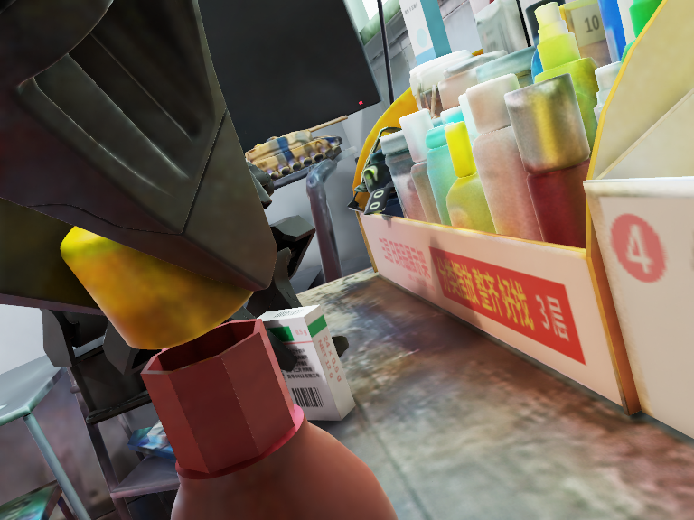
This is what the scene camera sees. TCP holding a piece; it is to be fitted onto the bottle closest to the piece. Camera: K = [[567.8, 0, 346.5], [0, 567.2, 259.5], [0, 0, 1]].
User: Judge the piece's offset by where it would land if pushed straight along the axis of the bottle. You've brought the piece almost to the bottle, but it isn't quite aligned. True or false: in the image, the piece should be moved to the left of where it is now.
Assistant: True
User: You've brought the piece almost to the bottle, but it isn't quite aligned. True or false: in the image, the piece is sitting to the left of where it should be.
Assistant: False
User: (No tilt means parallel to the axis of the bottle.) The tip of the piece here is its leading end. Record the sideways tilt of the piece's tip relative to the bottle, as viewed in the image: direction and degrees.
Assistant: Right, 10.4°
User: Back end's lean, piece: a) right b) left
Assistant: b
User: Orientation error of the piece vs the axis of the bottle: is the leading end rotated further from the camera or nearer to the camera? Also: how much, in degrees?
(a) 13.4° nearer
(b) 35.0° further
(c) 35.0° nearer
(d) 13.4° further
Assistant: d
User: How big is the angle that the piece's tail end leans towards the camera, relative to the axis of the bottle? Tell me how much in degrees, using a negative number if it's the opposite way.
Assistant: 13.4
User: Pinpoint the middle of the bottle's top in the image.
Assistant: x=203, y=344
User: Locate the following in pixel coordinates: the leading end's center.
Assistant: x=199, y=303
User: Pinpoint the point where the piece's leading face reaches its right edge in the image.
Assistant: x=263, y=265
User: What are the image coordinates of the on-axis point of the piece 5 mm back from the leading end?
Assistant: x=187, y=285
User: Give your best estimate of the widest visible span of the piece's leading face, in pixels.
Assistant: 153 px
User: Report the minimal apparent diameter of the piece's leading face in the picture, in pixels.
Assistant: 58 px
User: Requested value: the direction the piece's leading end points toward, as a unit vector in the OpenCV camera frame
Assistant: [0.39, 0.81, 0.44]
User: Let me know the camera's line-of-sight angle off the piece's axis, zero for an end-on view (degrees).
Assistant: 67.1°
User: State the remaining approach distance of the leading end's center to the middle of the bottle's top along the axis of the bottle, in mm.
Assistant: 9.0 mm
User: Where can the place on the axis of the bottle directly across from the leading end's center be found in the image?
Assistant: x=188, y=308
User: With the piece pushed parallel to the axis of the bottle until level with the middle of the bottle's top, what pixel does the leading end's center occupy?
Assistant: x=213, y=339
